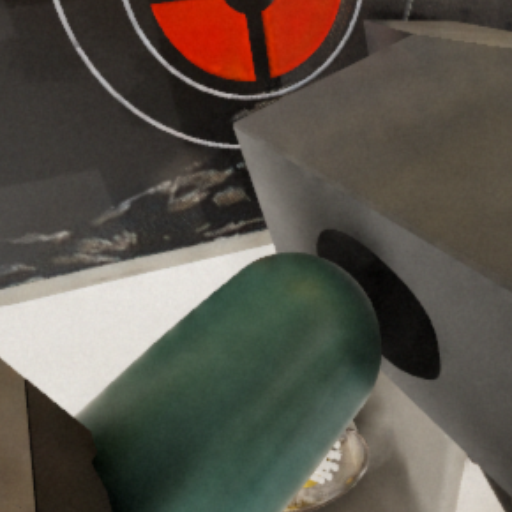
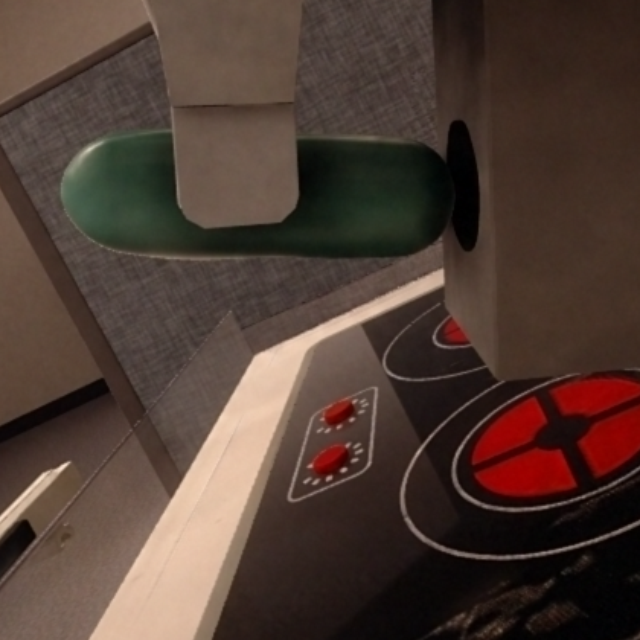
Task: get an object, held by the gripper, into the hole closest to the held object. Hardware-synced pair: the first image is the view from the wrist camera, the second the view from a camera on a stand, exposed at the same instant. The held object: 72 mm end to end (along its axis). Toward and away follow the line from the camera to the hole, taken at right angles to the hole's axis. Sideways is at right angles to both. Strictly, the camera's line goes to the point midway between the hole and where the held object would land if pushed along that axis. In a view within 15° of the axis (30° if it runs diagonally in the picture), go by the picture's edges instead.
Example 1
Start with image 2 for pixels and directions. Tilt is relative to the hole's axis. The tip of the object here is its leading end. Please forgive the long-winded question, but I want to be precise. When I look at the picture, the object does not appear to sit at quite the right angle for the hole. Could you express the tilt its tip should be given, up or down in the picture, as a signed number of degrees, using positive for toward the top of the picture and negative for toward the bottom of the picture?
+5°
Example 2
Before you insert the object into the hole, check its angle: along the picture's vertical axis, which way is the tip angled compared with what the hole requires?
Down
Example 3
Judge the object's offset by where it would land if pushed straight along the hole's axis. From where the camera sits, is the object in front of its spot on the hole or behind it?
behind
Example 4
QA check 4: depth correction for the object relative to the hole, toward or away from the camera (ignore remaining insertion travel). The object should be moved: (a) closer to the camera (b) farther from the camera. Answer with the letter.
a
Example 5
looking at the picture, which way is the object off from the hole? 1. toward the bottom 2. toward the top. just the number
1
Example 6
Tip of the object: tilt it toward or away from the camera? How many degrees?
Toward, 6°
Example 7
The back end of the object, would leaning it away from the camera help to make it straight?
Yes
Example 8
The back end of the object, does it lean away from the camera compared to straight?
No
